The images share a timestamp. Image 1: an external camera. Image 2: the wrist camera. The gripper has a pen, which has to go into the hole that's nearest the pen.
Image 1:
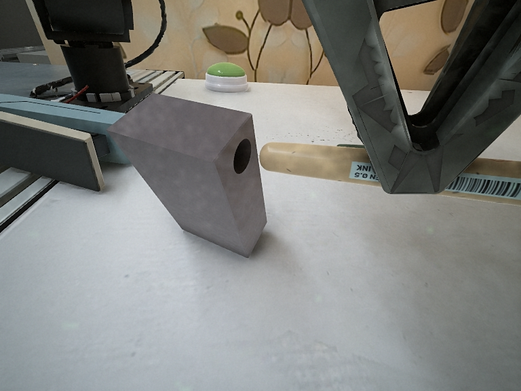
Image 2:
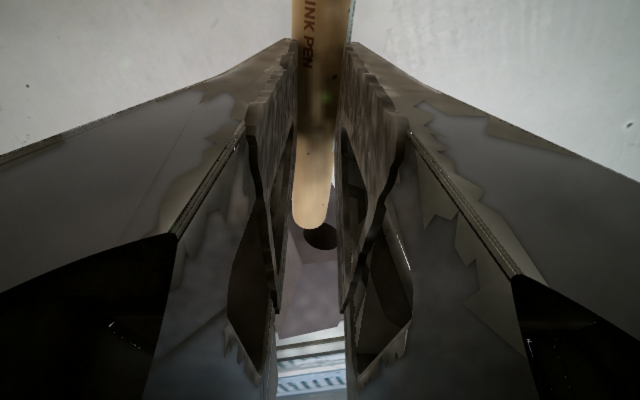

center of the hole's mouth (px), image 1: (242, 156)
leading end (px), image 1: (260, 155)
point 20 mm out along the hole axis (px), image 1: (297, 172)
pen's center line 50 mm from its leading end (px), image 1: (416, 172)
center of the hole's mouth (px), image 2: (322, 235)
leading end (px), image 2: (308, 222)
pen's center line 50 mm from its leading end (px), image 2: (319, 67)
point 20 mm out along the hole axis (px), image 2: (337, 188)
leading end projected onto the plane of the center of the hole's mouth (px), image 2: (306, 231)
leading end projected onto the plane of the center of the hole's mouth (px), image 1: (249, 152)
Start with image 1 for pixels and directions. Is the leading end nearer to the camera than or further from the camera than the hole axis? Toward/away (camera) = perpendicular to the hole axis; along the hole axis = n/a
further
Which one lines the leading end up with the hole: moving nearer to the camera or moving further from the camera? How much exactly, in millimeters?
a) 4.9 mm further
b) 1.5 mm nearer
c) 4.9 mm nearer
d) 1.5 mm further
c
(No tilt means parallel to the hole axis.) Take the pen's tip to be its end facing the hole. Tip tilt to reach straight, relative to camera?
6° away from the camera.
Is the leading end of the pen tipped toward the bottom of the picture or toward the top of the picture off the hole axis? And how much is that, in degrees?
down, 9°
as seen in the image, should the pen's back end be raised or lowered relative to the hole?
it should be lowered.
